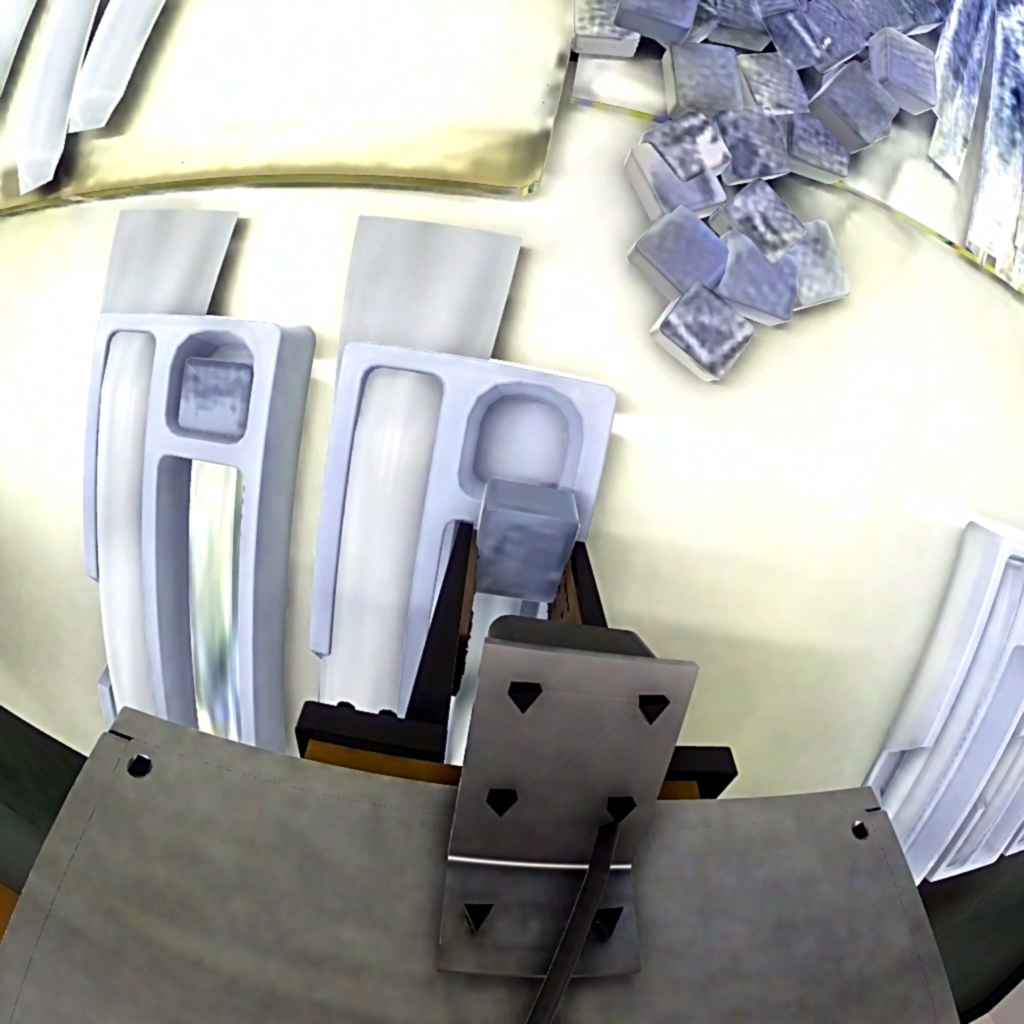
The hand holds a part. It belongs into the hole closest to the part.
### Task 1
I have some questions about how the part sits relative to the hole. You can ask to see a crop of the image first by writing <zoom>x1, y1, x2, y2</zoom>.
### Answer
<zoom>270, 300, 670, 700</zoom>
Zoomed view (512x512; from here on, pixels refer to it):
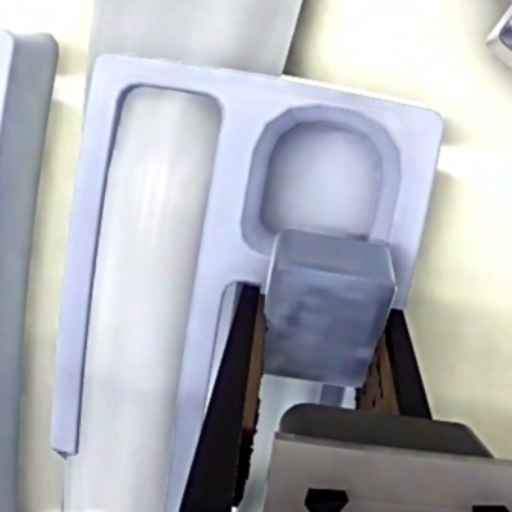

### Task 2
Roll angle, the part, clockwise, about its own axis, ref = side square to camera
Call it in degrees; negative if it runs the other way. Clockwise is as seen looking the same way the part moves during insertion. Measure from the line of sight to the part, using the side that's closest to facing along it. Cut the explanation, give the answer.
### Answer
12

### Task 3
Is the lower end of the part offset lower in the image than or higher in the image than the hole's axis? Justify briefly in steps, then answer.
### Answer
Leading end at x=322, y=289, hole at x=322, y=194
Gap along the axis ≈ 7.6 mm
Pushed straight in, it lands at x=321, y=282
Its miss has a component of 88.3 px toward the bottom of the picture
Scale that way ≈ 3.9 px/mm
Offset = 88.3 / 3.9 = 22.6 mm
Answer: Lower

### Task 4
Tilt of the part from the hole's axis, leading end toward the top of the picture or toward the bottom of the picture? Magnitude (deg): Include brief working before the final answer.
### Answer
Leading end at x=322, y=289
10 mm back along its center line: x=322, y=312
If it were straight, that would be at x=322, y=298
The difference has a component of 14.6 px toward the bottom of the picture
At about 4.17 px/mm, that's 14.6 / 4.17 = 3.5 mm
Its rear end leans asin(3.5 / 10) = 20° that way, so its leading end points toward the top of the picture
Answer: Up, 20°
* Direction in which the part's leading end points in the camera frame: [0.01, -0.53, 0.85]
